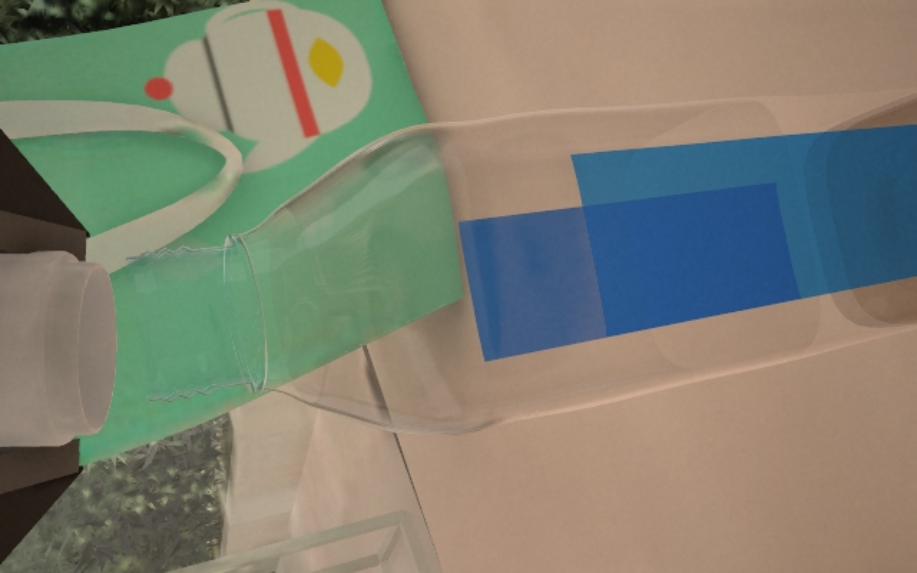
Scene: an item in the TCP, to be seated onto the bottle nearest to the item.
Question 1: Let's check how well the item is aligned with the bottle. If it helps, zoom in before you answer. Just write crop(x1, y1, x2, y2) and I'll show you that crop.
crop(0, 210, 280, 490)
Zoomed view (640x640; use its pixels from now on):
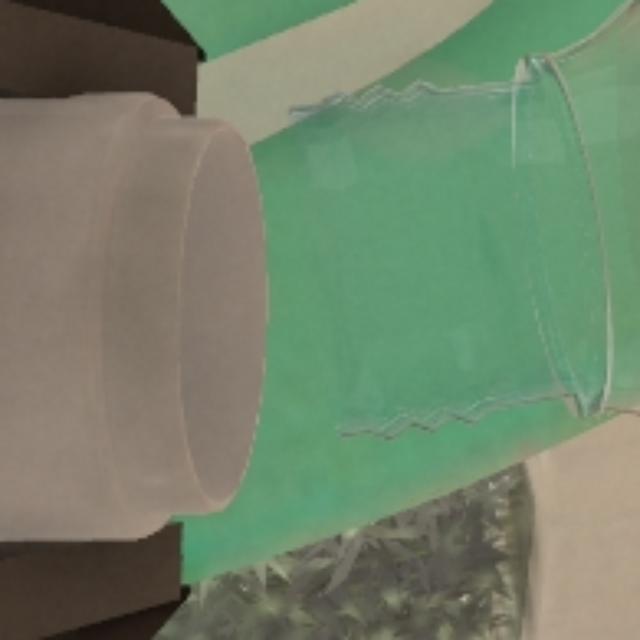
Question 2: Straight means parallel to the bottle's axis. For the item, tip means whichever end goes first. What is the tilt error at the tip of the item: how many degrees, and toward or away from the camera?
13° toward the camera
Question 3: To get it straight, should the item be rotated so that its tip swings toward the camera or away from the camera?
Away from the camera
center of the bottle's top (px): (343, 268)
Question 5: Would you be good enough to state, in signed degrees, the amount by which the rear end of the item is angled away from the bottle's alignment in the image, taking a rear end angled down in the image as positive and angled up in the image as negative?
-9°
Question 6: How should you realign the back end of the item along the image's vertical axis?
Tilt it down
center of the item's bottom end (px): (226, 313)
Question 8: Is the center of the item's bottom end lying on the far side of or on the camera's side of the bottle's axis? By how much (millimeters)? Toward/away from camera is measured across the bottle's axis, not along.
Unclear from this view: probably between 11 mm to the camera's side and 4 mm to the far side. I'd look again from closer, or from another side.
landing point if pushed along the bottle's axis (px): (348, 294)
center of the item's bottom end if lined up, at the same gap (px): (222, 286)
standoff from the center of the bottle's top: 9 mm
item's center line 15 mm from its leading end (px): (7, 315)
